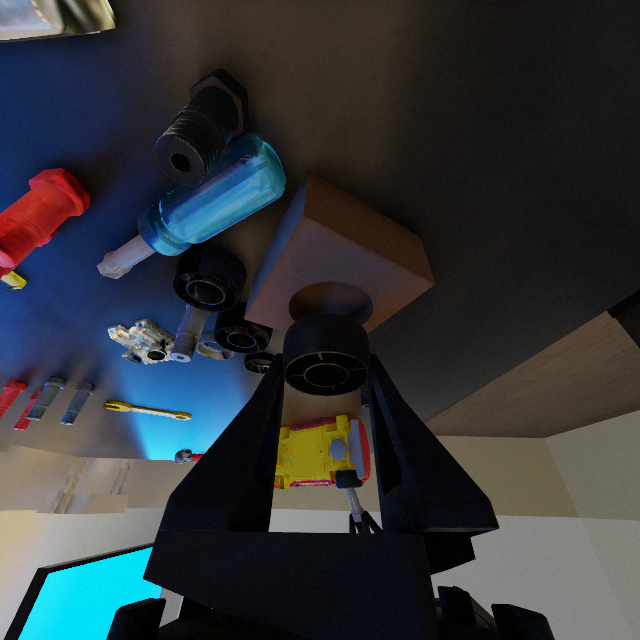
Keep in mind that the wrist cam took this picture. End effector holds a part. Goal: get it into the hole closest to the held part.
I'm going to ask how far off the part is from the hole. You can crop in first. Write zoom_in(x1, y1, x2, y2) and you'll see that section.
zoom_in(250, 210, 440, 400)
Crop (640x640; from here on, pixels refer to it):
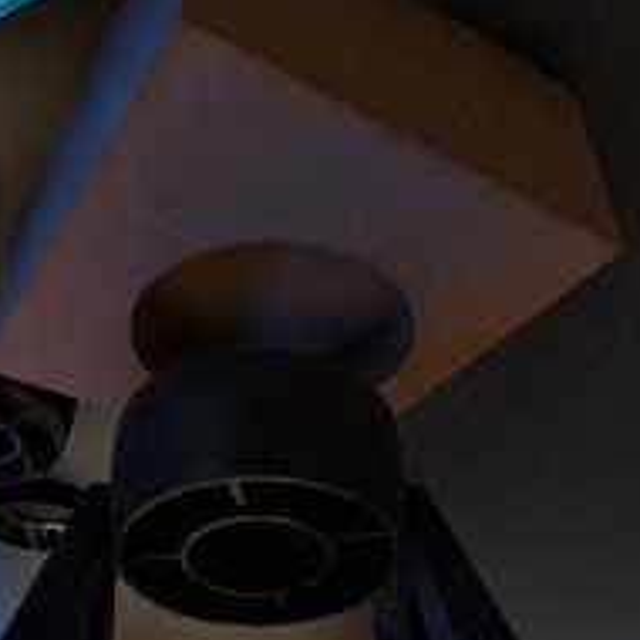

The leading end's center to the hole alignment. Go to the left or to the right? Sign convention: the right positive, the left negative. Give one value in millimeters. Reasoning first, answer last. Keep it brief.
Leading end at [256, 440], hole at [271, 339]
Gap along the axis ≈ 16.4 mm
Pushed straight in, it lands at [257, 362]
Its miss has a component of 14.2 px to the left
Scale that way ≈ 5.67 px/mm
Offset = 14.2 / 5.67 = 2.5 mm
Answer: 2.5

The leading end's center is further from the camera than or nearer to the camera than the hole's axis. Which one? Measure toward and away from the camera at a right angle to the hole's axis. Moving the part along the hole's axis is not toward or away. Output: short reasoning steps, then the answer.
Leading end at [256, 440], hole at [271, 339]
Gap along the axis ≈ 16.4 mm
Pushed straight in, it lands at [257, 362]
Its miss has a component of 22.4 px further from the camera
Scale that way ≈ 3.4 px/mm
Offset = 22.4 / 3.4 = 6.6 mm
Answer: Further

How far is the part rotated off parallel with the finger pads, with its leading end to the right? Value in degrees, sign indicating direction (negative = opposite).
0

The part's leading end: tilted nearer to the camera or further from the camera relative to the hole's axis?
Further

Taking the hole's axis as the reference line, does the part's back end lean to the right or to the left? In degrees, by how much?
Right, 1°
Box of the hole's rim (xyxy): [130, 240, 414, 416]
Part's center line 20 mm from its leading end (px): [257, 544]
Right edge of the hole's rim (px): [413, 340]
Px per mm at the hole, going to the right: 5.8
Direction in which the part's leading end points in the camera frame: [0.01, -0.74, 0.68]
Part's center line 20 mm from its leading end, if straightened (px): [254, 551]
